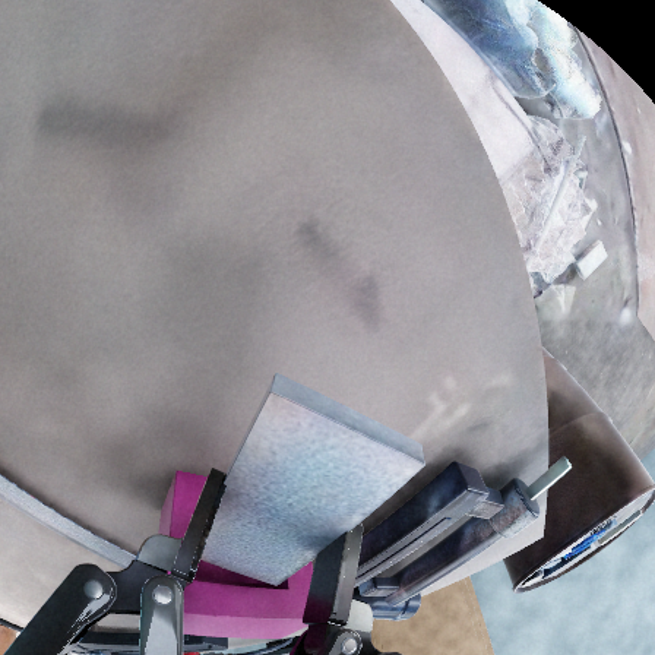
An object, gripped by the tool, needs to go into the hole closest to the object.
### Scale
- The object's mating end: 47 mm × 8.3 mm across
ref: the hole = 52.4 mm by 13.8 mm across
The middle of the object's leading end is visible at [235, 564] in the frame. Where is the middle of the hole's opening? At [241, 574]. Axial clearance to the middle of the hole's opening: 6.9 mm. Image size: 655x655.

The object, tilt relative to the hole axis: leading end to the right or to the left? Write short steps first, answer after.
Leading end at [235, 564]
50 mm back along its center line: [273, 521]
If it were straight, that would be at [280, 515]
The difference has a component of 6.4 px to the left
At about 2.46 px/mm, that's 6.4 / 2.46 = 2.6 mm
Its rear end leans asin(2.6 / 50) = 3° that way, so its leading end points to the right
Answer: Right
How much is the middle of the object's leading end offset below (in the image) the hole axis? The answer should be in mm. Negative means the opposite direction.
-1.2
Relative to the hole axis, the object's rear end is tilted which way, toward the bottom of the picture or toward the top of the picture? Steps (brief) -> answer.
Leading end at [235, 564]
50 mm back along its center line: [273, 521]
If it were straight, that would be at [280, 515]
The difference has a component of 7.8 px toward the bottom of the picture
At about 2.21 px/mm, that's 7.8 / 2.21 = 3.5 mm
Its rear end leans asin(3.5 / 50) = 4° that way, so its leading end points toward the top of the picture
Answer: Down
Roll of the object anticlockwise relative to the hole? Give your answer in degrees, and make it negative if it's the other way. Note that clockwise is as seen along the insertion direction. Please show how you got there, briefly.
Across its leading end, its midline runs from [190, 548] to [278, 578]
Matched to the hole, that would run from [187, 558] to [279, 568]
So it's rolled about 14° clockwise
Answer: -14
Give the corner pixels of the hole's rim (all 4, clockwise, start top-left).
[192, 554], [286, 566], [288, 589], [191, 580]
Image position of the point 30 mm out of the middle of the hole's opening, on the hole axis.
[266, 550]
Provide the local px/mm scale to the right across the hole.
1.9
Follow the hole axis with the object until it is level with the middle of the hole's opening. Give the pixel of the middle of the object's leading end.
[230, 569]
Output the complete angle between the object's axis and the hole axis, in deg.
5 deg
